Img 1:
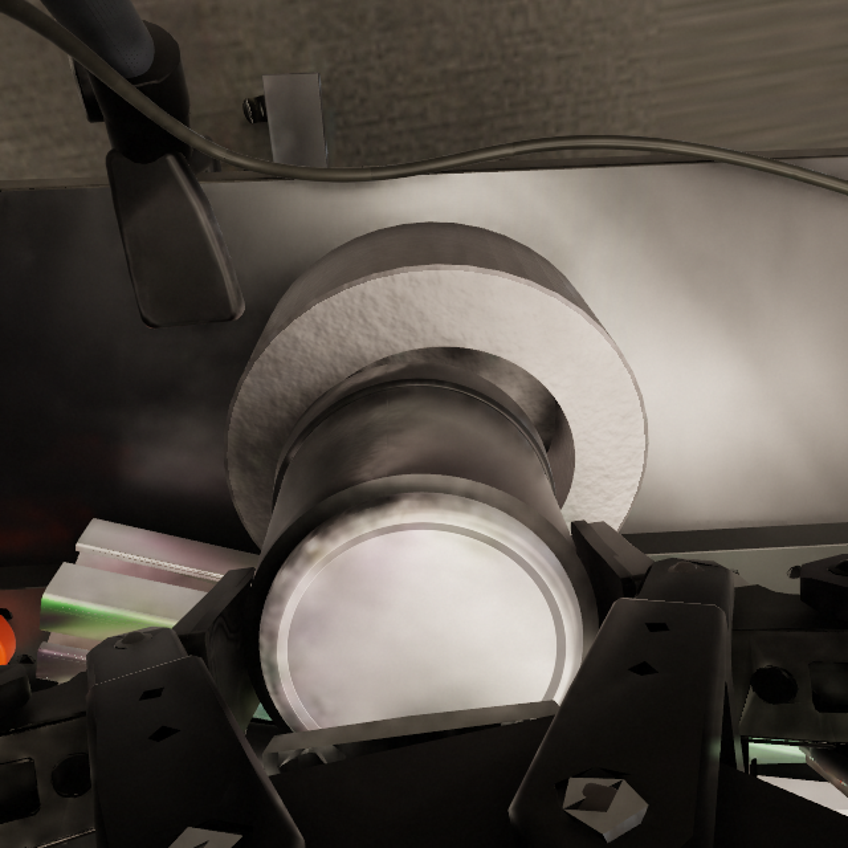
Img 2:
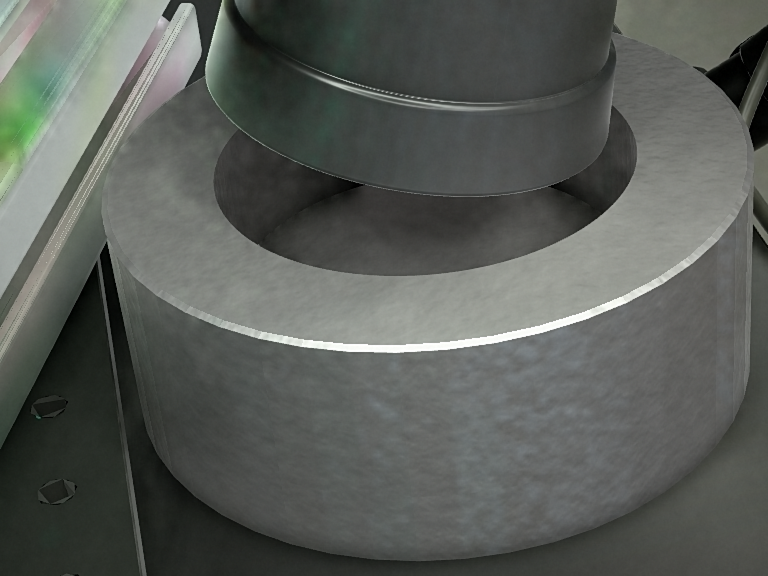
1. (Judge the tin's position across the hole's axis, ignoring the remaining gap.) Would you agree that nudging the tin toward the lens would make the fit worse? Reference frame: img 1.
No
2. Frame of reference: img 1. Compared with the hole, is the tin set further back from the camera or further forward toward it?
Further back
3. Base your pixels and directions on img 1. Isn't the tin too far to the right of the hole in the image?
No
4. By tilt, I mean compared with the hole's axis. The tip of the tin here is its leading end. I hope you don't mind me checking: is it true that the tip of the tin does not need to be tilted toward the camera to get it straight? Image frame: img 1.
No
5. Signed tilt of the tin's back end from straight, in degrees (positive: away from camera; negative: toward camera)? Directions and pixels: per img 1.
-14°
